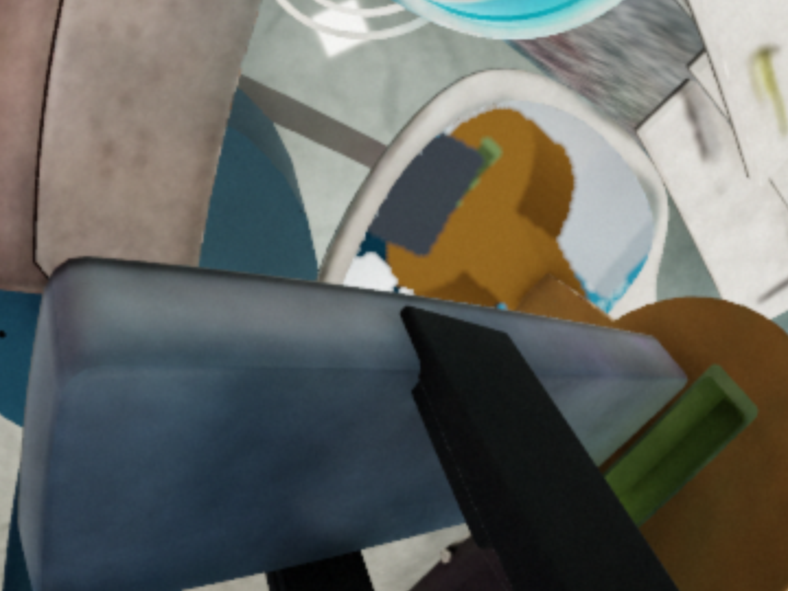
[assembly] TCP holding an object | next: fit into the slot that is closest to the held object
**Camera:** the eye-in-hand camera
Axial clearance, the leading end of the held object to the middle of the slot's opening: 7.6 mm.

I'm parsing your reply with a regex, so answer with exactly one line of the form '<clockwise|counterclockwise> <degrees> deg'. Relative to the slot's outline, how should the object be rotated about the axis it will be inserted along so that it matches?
counterclockwise 5 deg
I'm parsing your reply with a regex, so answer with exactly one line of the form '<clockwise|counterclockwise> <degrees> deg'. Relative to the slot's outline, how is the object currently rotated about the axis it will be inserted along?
clockwise 5 deg
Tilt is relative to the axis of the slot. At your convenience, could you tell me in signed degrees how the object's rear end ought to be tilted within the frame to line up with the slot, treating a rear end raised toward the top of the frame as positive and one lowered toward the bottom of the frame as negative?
+14°
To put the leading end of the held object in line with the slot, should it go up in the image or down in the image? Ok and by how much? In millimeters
down, 8.2 mm
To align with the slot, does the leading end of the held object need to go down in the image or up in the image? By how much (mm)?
down, 8.2 mm
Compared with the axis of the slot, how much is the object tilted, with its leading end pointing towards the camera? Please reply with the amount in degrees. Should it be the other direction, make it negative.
-12
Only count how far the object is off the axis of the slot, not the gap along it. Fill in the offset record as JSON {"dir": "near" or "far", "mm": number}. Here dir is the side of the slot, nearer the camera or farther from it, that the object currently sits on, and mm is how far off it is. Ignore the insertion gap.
{"dir": "far", "mm": 19.7}
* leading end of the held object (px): (610, 419)
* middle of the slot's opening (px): (657, 465)
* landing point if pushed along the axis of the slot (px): (622, 424)
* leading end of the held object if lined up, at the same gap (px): (645, 461)
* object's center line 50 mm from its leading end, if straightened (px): (512, 375)
